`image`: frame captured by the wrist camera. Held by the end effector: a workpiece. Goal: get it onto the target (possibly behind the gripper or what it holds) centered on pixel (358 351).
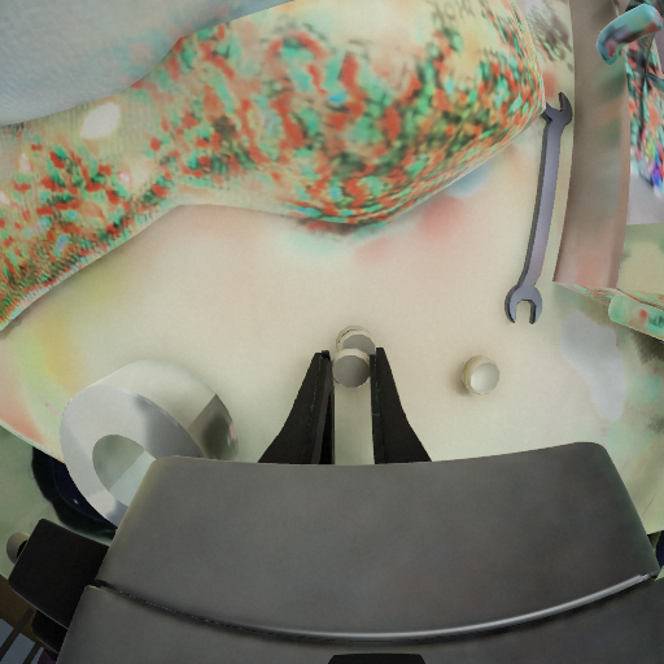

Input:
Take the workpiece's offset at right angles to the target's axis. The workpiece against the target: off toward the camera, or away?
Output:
away
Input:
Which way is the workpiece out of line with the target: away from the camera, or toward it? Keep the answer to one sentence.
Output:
It is out of line away from the camera.
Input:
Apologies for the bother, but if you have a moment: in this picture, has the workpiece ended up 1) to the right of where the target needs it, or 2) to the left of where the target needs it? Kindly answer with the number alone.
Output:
2
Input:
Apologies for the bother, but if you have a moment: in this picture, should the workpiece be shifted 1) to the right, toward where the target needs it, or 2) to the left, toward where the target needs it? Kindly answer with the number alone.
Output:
1
